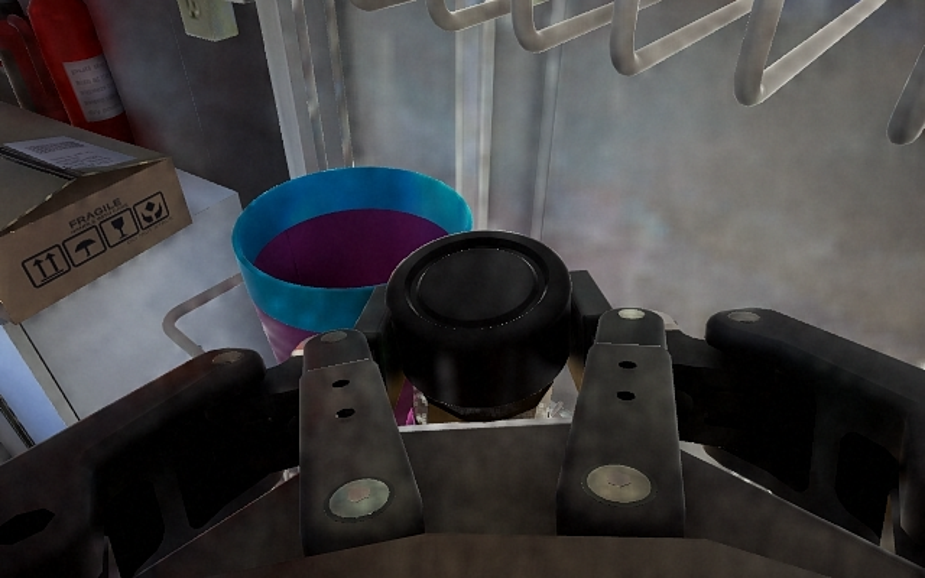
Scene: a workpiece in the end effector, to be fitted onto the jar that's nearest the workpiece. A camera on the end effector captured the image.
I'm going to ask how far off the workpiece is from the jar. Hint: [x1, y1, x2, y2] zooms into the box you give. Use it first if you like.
[330, 230, 620, 520]
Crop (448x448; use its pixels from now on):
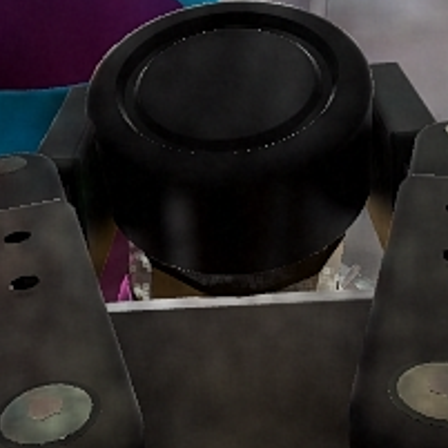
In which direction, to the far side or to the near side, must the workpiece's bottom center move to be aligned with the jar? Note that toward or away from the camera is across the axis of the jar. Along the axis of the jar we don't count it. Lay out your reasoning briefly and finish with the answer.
Bottom at (237, 170), jar at (235, 209)
Gap along the axis ≈ 11.0 mm
Pushed straight on, it lands at (235, 218)
Its miss has a component of 8.9 px to the near side
Scale that way ≈ 4.17 px/mm
Offset = 8.9 / 4.17 = 2.1 mm
Answer: far side
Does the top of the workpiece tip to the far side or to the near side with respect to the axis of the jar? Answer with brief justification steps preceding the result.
If it were straight, the workpiece would be seen about 47° from end-on
It's seen about 45° from end-on
Its top leans 47 - 45 = 2° to the near side, so its bottom points to the far side
Answer: near side
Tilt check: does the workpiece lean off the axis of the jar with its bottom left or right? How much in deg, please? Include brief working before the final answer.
Bottom at (237, 170)
10 mm back along its center line: (232, 125)
If it were straight, that would be at (240, 124)
The difference has a component of 7.8 px left
At about 6.36 px/mm, that's 7.8 / 6.36 = 1.2 mm
Its top leans asin(1.2 / 10) = 7° that way, so its bottom points right
Answer: 7 degrees right
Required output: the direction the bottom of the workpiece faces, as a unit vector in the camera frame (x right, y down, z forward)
[0.11, 0.77, 0.63]
